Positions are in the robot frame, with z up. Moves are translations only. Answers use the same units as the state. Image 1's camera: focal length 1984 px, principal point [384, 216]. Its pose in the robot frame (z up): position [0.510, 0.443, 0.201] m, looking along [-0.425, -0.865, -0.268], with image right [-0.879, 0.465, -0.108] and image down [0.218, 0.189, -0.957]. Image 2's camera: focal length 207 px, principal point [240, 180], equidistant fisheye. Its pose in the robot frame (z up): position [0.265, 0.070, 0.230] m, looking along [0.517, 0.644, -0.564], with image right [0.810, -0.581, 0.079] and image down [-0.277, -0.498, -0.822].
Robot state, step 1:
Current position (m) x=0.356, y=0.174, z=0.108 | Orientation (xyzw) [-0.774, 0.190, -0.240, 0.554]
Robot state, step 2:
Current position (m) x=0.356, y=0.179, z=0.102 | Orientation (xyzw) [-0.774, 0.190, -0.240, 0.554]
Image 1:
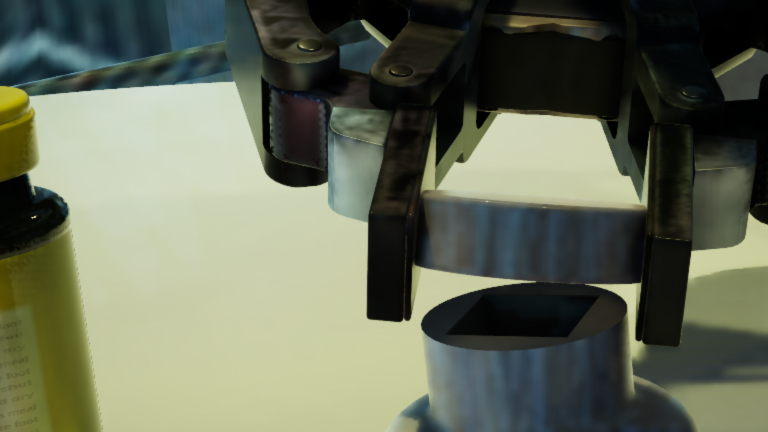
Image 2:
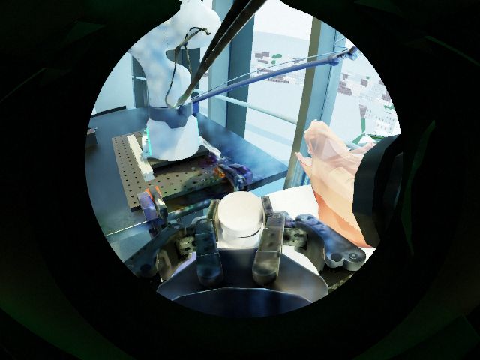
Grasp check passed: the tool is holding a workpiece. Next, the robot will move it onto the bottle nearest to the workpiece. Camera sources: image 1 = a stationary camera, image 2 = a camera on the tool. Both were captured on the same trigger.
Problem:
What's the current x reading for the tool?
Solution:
0.356

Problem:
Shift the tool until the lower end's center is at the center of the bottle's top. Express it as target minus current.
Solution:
x=0.001, y=-0.001, z=-0.008

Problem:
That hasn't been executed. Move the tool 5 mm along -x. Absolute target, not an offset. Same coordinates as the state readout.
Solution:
x=0.351, y=0.179, z=0.102

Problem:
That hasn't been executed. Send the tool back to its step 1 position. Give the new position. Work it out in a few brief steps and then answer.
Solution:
Now at x=0.356, y=0.179, z=0.102
Move by x=0.000, y=-0.005, z=0.006
x: 0.356 + 0.000 = 0.356
y: 0.179 - 0.005 = 0.174
z: 0.102 + 0.006 = 0.108
Answer: x=0.356, y=0.174, z=0.108
